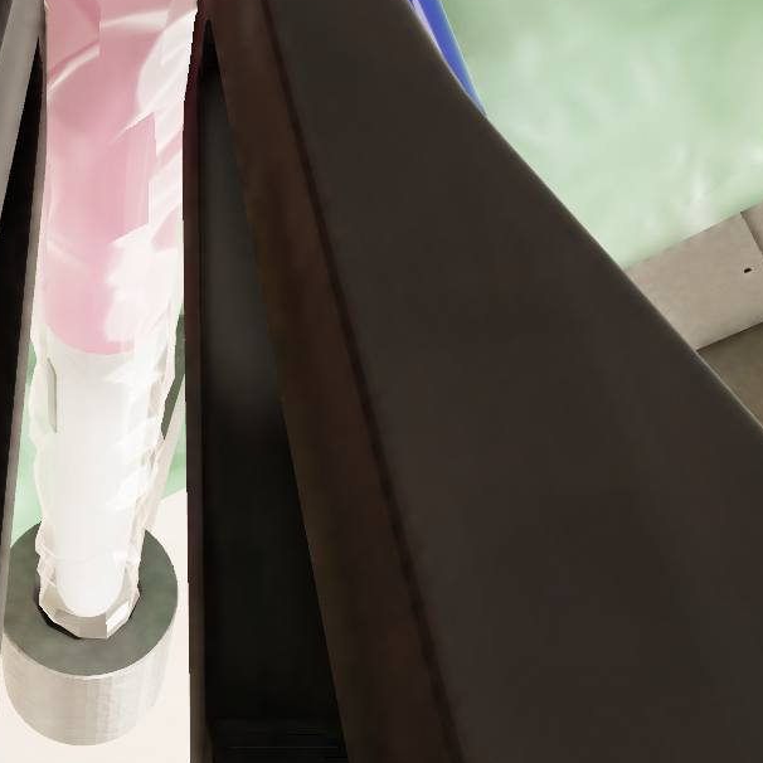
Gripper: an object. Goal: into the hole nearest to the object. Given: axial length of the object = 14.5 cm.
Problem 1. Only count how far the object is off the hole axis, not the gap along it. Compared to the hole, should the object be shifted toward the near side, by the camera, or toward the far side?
Toward the far side, 2.8 mm.
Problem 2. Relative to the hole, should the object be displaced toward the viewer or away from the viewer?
Away from the viewer
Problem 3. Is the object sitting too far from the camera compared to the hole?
No
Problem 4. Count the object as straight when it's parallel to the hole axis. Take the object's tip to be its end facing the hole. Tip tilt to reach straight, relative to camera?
5.5° toward the camera.
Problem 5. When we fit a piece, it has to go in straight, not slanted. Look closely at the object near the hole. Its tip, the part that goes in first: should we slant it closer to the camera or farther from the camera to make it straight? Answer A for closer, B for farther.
A
